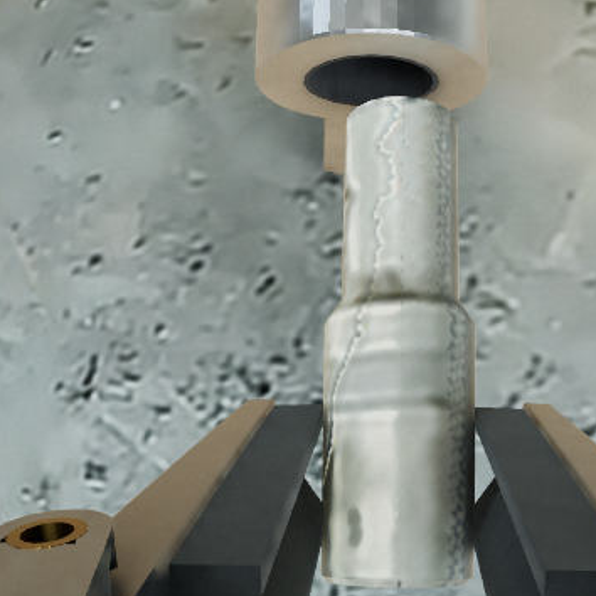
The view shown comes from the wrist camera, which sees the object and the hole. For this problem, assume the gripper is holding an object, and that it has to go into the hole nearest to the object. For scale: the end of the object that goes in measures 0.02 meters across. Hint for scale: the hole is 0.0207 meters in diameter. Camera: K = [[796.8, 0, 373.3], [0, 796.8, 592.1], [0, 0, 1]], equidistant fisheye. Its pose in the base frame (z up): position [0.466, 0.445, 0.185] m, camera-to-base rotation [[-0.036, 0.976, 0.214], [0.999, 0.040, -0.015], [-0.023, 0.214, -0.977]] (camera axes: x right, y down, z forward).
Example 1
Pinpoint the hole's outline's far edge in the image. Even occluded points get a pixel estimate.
x=372, y=104
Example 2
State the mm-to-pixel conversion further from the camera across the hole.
2.3
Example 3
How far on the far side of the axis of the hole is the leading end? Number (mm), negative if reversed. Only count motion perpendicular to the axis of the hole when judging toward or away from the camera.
-3.1
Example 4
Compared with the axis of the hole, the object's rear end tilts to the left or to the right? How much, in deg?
0°
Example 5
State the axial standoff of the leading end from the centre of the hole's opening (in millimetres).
8.7
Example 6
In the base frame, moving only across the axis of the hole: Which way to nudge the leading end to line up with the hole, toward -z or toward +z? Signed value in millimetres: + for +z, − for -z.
-3.0
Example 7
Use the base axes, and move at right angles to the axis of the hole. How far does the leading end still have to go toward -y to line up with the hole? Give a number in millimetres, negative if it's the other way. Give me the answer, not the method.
5.0
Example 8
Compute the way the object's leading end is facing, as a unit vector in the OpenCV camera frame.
[0.01, -1.00, -0.09]
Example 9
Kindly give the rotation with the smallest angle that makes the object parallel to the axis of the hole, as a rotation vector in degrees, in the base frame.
[0, 7, 0]
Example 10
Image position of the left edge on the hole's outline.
x=309, y=83
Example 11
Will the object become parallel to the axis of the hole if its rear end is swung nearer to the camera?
no
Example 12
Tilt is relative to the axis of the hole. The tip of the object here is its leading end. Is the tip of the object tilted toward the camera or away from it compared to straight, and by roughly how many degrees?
Away from the camera, 7°
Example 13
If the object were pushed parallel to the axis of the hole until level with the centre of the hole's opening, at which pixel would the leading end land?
x=401, y=75
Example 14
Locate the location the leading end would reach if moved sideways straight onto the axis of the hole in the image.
x=371, y=127
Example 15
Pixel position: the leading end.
x=401, y=121
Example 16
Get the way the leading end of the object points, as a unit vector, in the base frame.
[-0.99, -0.03, -0.12]
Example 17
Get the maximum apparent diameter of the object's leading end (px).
111
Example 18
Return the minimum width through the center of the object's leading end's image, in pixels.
50
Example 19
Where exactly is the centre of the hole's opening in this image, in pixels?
x=371, y=82
